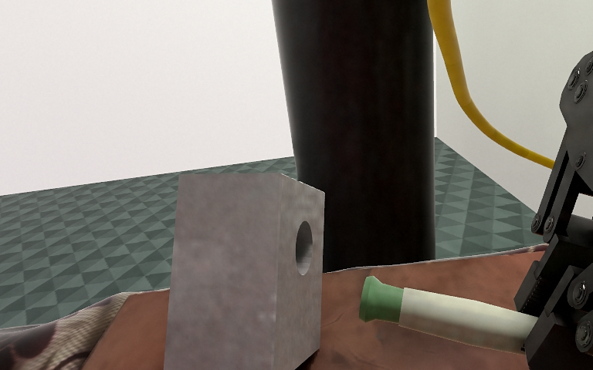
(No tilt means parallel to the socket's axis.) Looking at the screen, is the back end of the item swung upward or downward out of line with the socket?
downward
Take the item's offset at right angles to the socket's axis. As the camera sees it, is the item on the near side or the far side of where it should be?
the near side
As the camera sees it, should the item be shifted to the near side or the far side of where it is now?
the far side
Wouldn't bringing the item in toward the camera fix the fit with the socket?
No
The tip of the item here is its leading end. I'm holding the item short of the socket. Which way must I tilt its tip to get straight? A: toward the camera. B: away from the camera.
B
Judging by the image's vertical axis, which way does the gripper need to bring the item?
Up
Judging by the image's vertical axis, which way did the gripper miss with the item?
Down
